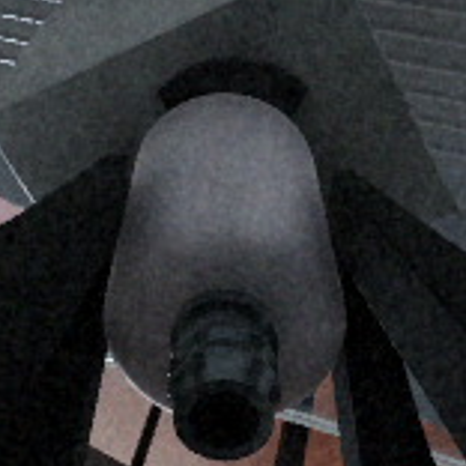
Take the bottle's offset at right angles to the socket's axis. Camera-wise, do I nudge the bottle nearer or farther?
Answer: nearer
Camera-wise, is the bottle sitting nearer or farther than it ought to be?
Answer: farther
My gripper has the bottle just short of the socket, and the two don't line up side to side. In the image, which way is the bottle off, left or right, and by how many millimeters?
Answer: Left, 1.8 mm
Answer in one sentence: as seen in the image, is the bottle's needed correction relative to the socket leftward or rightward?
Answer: Its needed correction is rightward.
